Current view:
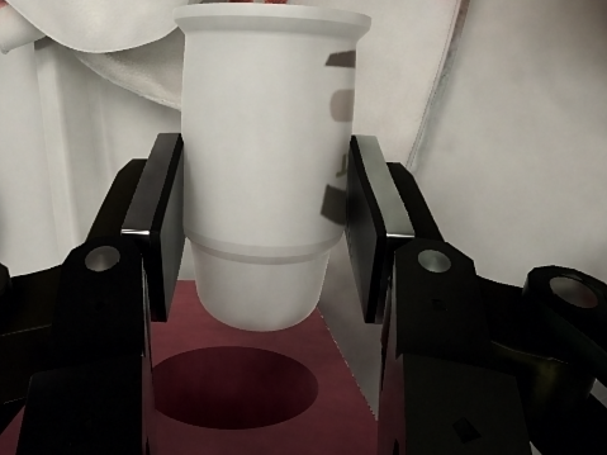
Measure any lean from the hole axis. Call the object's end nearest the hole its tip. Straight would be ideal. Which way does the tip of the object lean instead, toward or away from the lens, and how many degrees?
Away from the lens, 8°

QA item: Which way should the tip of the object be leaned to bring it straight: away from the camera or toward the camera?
The tip should be leaned 8° toward the camera.

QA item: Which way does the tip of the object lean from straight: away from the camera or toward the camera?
The tip leans 8° away from the camera.

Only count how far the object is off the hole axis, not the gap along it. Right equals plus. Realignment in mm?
-5.8 mm

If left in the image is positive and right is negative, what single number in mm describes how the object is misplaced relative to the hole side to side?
-5.8 mm

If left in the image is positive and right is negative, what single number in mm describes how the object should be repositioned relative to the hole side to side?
+5.8 mm

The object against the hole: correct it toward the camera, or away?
away
